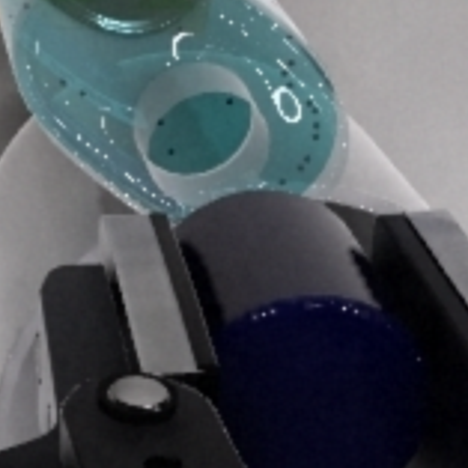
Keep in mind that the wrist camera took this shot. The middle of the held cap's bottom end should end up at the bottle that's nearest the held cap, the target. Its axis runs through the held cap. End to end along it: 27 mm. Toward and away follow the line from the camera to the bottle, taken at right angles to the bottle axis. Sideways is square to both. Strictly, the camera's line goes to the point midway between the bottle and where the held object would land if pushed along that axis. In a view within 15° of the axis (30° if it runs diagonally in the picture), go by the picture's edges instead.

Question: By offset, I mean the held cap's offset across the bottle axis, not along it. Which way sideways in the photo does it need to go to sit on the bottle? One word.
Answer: right

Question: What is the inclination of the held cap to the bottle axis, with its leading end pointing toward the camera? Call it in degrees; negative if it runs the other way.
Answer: -3

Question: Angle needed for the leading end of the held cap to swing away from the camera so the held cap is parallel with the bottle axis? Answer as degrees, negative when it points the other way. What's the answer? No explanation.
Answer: -3

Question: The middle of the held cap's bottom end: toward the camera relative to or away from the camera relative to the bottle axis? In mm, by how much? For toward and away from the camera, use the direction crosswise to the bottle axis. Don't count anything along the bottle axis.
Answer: Away, 3.2 mm

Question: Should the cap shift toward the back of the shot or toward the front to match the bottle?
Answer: Toward the front

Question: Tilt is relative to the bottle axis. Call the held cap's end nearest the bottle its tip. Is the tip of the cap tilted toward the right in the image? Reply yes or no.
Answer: yes

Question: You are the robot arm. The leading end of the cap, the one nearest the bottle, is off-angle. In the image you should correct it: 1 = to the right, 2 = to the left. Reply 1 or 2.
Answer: 2
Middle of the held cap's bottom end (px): (252, 290)
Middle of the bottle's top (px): (194, 120)
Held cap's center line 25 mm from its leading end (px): (301, 408)
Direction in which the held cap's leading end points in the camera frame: [-0.02, -0.49, 0.87]
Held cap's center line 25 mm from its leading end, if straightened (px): (315, 416)
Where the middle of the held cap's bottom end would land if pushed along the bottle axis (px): (183, 151)
